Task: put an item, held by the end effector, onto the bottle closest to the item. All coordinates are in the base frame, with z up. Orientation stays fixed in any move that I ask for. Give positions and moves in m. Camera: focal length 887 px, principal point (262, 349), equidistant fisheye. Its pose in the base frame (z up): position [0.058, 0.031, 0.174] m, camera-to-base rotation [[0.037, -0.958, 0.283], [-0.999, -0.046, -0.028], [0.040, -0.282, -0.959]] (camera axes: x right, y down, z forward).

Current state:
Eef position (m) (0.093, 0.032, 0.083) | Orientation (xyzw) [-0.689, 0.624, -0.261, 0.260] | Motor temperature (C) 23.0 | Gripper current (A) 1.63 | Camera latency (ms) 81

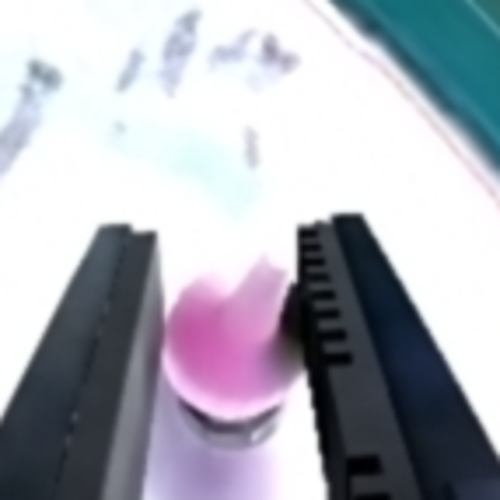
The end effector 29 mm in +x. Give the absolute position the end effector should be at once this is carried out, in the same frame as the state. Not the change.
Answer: (0.122, 0.032, 0.083)

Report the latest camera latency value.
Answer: 81 ms
